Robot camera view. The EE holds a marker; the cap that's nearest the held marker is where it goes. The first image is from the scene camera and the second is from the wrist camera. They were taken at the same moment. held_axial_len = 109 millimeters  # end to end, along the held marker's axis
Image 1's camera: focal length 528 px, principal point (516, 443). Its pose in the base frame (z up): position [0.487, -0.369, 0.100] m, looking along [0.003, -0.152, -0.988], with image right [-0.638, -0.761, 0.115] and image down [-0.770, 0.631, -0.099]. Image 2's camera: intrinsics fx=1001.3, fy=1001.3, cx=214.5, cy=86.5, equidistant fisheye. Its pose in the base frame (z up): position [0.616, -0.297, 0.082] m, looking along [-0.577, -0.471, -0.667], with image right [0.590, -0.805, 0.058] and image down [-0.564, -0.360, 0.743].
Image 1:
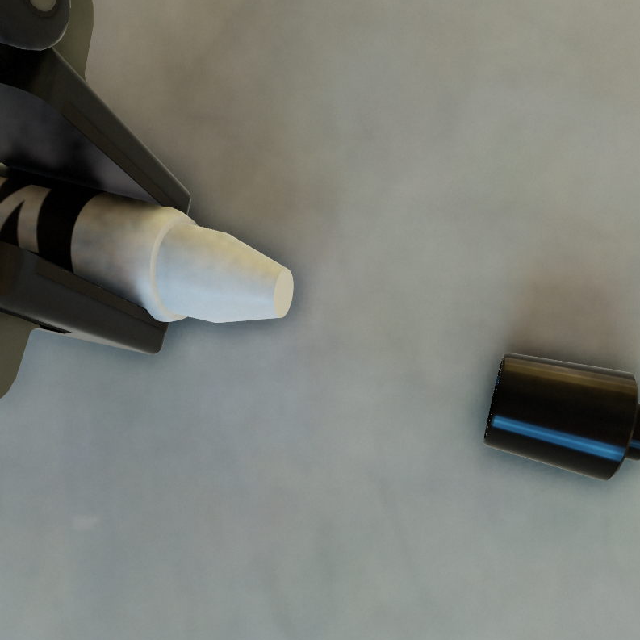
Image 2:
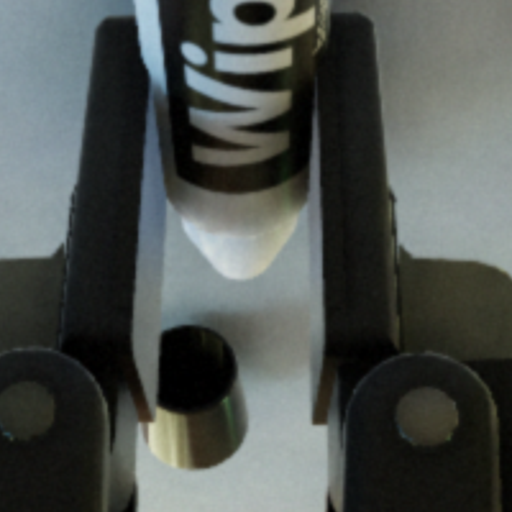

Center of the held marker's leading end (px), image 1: (284, 293)
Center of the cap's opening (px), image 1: (493, 398)
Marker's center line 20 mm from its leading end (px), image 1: (158, 263)
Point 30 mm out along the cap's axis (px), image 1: (319, 358)
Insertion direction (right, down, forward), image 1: [0.97, 0.22, 0.09]
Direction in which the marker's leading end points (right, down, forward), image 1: [0.97, 0.21, 0.10]
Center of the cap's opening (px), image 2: (187, 367)
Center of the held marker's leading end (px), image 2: (241, 253)
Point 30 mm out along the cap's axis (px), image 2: (176, 273)
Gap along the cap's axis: 37.5 mm
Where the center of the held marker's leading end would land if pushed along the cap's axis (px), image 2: (243, 376)
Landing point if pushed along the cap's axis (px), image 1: (505, 346)
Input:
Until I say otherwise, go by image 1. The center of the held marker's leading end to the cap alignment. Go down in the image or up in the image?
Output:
Down
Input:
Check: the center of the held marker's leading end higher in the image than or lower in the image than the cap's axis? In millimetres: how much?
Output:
9.1 mm higher
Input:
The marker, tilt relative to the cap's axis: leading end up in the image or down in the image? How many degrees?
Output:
0 degrees
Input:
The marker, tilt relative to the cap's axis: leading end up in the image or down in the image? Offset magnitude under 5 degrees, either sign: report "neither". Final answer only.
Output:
neither
